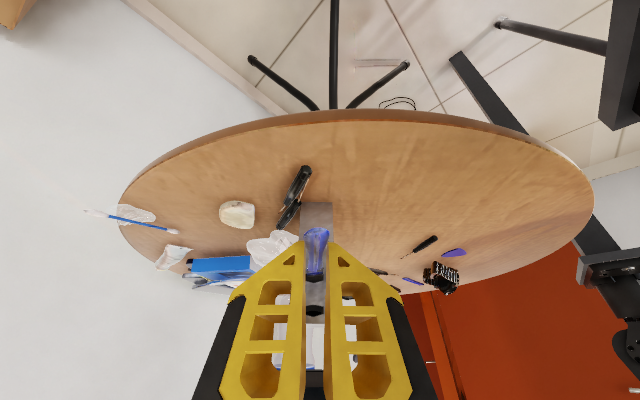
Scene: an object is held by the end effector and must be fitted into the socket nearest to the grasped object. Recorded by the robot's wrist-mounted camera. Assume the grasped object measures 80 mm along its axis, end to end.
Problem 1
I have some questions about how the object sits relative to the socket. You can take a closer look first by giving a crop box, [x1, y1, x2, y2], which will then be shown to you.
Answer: [260, 220, 360, 320]
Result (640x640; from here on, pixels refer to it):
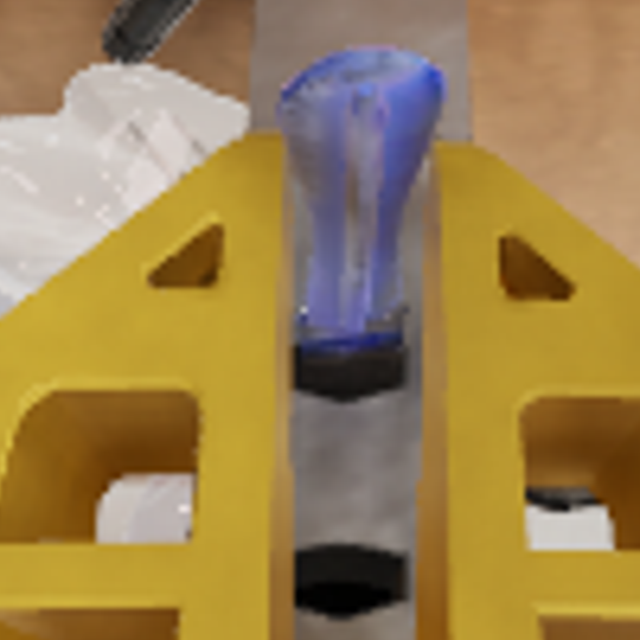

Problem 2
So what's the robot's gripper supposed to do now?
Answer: Tilt the object's back end 3.4° toward the top of the picture, pivoting on its leading end. Shift the object 0.8 mm to the left and 2.9 mm toward the bottom of the picture. Then guide it straight in.

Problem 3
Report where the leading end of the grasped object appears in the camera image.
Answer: (351, 340)

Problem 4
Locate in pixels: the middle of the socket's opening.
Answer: (343, 369)

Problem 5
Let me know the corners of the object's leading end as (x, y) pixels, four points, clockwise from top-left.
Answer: (299, 333), (400, 320), (403, 348), (302, 360)

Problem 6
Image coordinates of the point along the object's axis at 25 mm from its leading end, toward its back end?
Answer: (354, 288)

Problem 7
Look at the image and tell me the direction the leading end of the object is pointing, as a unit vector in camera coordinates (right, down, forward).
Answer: [-0.03, 0.50, 0.87]

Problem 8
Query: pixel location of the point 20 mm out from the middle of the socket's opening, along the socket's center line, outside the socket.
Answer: (345, 320)

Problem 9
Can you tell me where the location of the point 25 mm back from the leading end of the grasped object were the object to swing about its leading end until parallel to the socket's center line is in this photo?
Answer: (354, 273)

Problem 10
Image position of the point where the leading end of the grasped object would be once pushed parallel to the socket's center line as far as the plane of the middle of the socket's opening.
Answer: (351, 342)

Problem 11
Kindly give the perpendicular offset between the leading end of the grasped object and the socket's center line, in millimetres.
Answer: 3.0
